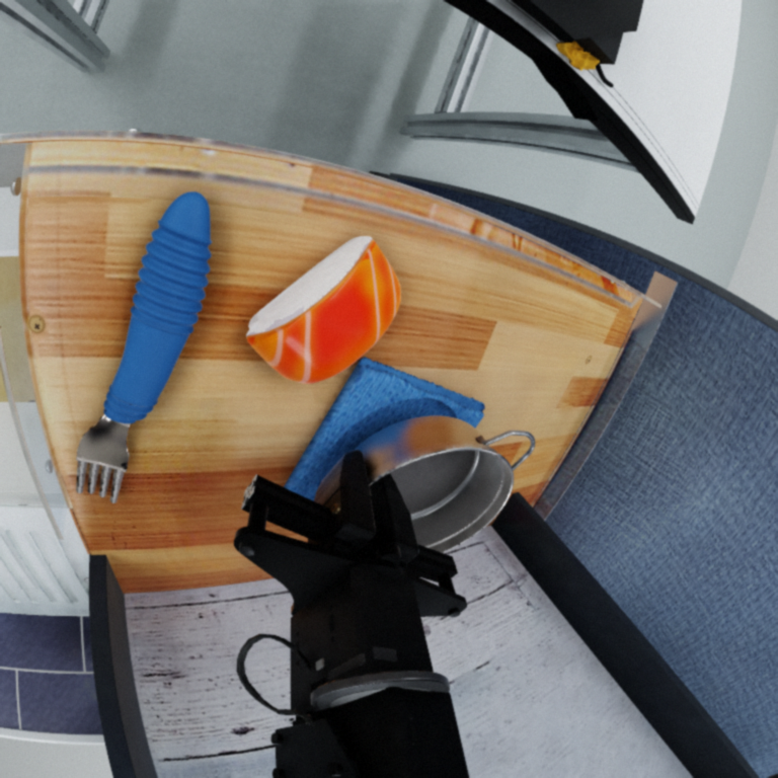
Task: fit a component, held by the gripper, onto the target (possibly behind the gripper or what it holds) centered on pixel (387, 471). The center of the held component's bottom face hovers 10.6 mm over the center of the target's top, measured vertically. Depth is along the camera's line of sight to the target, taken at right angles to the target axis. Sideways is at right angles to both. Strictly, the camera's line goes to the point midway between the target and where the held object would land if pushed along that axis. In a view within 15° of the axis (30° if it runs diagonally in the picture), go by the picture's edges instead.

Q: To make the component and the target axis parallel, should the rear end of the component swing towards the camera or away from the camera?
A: Away
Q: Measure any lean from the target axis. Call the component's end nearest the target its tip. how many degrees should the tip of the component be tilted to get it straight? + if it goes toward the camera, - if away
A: +4°
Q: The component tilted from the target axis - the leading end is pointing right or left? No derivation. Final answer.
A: Right
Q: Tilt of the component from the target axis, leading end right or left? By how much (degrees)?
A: 9° right
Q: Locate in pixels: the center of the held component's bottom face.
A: [411, 473]
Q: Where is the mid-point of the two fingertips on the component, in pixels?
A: [355, 475]
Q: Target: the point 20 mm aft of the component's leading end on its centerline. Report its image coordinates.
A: [422, 500]
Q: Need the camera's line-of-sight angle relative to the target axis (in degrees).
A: 54
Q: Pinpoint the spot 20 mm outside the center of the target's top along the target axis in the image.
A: [402, 495]
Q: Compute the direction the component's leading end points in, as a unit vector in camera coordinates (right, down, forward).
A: [-0.28, -0.58, 0.77]
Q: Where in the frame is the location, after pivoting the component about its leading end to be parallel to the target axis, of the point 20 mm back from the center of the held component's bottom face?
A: [428, 498]
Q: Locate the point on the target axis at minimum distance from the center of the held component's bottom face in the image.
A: [395, 483]
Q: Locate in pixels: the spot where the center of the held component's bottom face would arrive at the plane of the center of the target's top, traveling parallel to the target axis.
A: [402, 461]
